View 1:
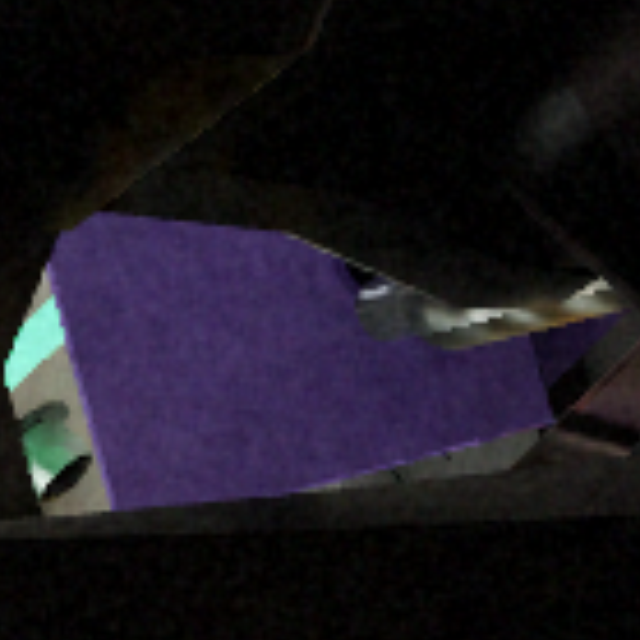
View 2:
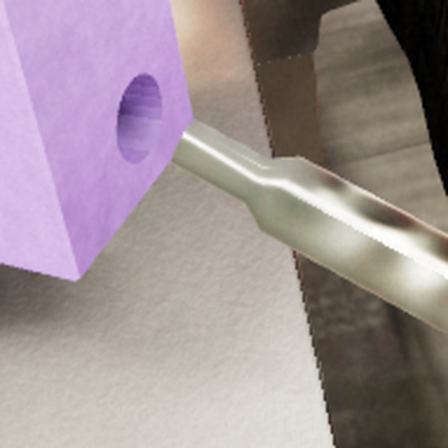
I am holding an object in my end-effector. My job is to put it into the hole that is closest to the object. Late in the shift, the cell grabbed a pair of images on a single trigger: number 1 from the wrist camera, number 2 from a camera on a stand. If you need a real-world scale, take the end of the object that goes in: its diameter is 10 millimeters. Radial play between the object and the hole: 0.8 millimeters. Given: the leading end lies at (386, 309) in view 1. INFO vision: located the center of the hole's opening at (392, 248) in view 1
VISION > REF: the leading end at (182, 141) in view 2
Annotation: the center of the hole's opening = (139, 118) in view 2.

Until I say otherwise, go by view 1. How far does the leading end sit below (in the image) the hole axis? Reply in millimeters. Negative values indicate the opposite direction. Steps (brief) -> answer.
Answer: Leading end at (386, 309), hole at (392, 248)
Gap along the axis ≈ 9.1 mm
Pushed straight in, it lands at (388, 305)
Its miss has a component of 57.3 px down in the image
Scale that way ≈ 10.75 px/mm
Offset = 57.3 / 10.75 = 5.3 mm
Final answer: 5.3
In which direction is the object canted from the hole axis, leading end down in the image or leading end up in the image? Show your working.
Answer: Leading end at (386, 309)
10 mm back along its center line: (434, 295)
If it were straight, that would be at (385, 313)
The difference has a component of 17.6 px up in the image
At about 11.6 px/mm, that's 17.6 / 11.6 = 1.5 mm
Its tail end leans asin(1.5 / 10) = 9° that way, so its leading end points down in the image
Final answer: down
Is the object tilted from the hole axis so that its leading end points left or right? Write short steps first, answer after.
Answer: Leading end at (386, 309)
10 mm back along its center line: (434, 295)
If it were straight, that would be at (385, 313)
The difference has a component of 49.7 px right
At about 11.64 px/mm, that's 49.7 / 11.64 = 4.3 mm
Its tail end leans asin(4.3 / 10) = 25° that way, so its leading end points left
Final answer: left
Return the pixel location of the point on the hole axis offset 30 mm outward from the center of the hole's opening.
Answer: (387, 253)
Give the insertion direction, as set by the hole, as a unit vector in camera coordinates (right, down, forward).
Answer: [-0.10, 0.14, 0.98]
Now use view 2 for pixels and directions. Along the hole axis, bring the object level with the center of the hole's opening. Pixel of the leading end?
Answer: (117, 130)
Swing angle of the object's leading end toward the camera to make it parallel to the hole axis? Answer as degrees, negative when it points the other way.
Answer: -19
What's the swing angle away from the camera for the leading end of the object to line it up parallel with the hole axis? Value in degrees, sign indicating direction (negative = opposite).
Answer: 19
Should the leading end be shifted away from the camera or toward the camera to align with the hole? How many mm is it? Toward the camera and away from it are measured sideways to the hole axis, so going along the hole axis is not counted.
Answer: away, 5.0 mm
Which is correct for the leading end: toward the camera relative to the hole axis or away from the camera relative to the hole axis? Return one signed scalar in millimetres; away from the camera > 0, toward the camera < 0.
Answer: -5.0
